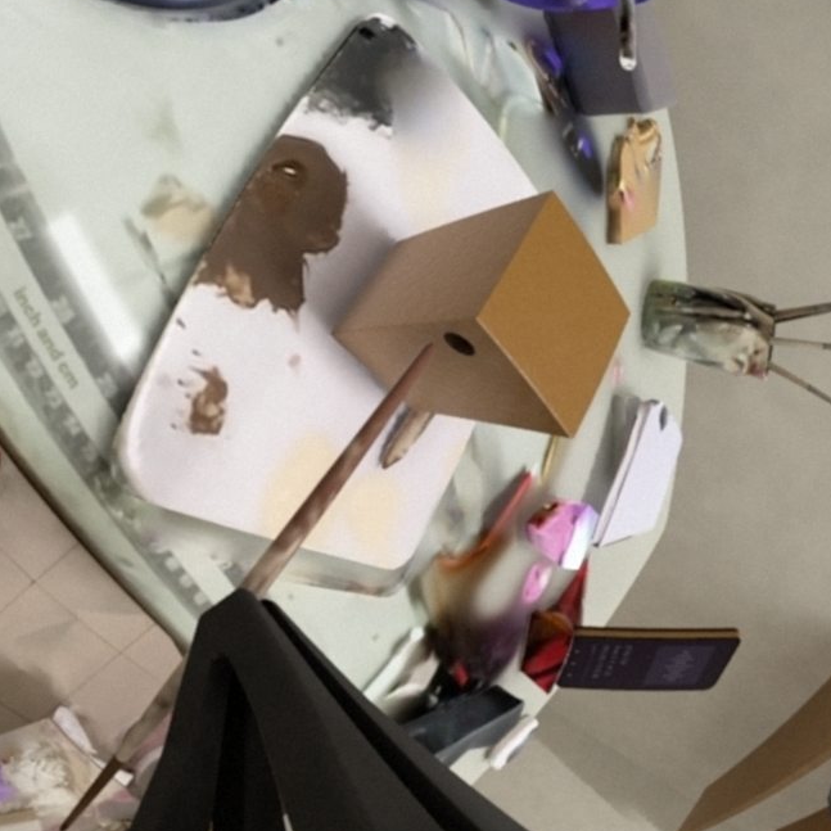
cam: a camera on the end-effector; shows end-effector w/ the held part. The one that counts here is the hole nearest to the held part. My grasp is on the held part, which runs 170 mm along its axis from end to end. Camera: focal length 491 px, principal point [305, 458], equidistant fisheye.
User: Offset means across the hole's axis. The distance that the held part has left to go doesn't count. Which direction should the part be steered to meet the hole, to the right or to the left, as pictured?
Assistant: It should be steered to the right.
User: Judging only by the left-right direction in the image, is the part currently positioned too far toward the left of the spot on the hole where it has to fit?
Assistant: Yes
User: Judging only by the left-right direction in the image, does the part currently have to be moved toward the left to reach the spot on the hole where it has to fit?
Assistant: No
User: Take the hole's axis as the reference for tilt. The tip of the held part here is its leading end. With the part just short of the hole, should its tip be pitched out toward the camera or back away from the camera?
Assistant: Back away from the camera
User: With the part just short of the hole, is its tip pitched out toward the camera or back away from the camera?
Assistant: Out toward the camera
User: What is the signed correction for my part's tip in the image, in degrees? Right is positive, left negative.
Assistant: -2°
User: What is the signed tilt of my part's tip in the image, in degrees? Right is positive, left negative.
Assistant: 2°
